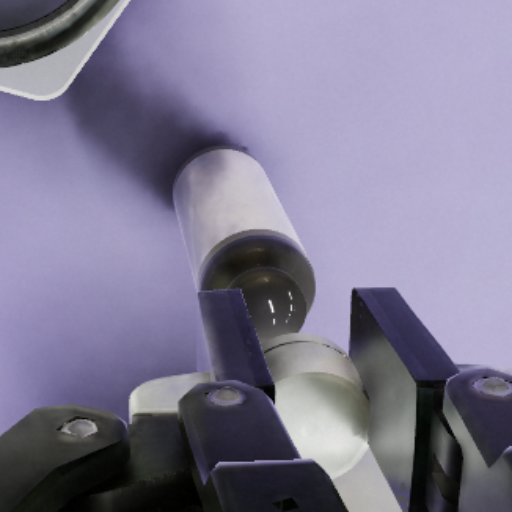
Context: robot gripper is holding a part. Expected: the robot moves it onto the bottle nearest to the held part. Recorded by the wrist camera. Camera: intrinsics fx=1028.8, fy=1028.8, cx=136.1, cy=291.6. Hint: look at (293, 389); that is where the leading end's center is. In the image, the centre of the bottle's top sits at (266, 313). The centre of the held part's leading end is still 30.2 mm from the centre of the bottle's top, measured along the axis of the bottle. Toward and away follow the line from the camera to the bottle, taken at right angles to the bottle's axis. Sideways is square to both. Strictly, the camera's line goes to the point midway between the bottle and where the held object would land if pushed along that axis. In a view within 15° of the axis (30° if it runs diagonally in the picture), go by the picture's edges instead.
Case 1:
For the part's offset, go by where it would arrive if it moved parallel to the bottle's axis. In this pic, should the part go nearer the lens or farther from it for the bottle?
Farther
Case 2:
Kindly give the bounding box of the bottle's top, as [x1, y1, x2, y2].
[225, 277, 306, 349]
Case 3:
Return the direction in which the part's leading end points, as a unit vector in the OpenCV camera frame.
[-0.04, -0.40, 0.92]
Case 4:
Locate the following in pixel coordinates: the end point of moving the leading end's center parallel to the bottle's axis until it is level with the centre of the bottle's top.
(263, 306)
